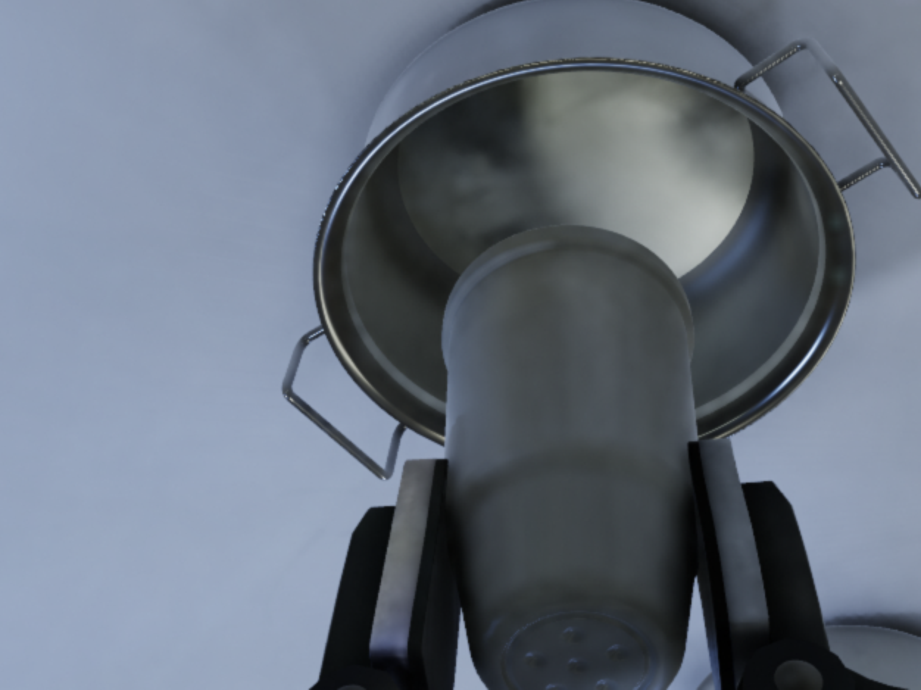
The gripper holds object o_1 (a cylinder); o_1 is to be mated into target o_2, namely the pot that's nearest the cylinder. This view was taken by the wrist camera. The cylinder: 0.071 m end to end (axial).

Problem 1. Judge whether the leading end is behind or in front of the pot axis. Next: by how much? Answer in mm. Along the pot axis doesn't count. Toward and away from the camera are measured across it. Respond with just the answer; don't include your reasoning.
Behind, 5.2 mm

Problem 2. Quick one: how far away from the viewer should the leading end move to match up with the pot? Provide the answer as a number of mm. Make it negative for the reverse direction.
-5.2

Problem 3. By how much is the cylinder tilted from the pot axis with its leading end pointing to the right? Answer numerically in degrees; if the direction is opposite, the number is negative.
1

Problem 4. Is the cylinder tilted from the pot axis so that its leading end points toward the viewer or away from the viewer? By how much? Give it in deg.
Away, 7°

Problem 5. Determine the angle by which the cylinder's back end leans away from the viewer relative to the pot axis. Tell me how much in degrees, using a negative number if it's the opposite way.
-7

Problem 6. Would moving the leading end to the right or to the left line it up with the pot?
Right

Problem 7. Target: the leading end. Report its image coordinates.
(567, 327)

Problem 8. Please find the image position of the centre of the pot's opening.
(584, 292)

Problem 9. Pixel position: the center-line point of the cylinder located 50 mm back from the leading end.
(574, 536)

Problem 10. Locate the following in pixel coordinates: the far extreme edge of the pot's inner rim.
(593, 466)

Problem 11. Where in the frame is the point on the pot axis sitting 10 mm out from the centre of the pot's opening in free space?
(587, 330)

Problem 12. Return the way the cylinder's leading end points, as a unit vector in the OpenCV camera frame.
[0.00, -0.44, 0.90]

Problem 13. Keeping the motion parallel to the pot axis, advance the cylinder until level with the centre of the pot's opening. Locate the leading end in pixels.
(566, 314)

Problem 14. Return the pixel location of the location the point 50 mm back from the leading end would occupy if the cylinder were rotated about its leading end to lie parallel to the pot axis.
(579, 563)

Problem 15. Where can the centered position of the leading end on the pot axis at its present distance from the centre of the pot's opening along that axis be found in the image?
(585, 305)
